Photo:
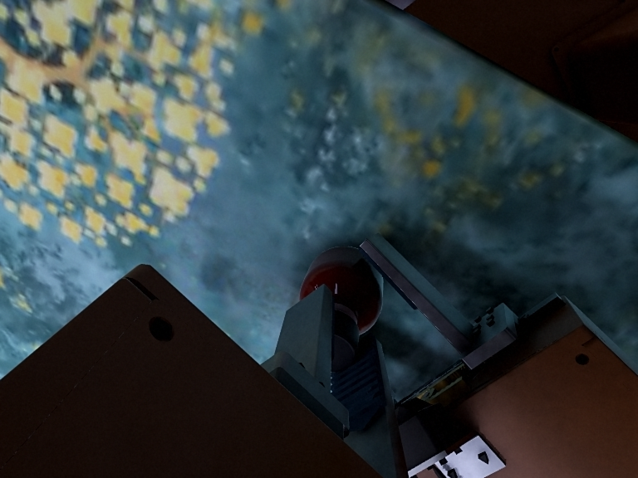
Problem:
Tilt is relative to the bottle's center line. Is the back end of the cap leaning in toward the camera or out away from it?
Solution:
away

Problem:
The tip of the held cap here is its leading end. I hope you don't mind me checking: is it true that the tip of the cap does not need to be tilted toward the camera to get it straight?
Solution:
Yes

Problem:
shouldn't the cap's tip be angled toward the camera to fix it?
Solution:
no

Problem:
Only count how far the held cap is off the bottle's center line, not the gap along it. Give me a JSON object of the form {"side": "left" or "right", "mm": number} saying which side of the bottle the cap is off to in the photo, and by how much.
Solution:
{"side": "left", "mm": 0.7}

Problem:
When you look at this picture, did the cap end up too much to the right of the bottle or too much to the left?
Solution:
left

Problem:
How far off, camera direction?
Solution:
1.9 mm too close to the camera.
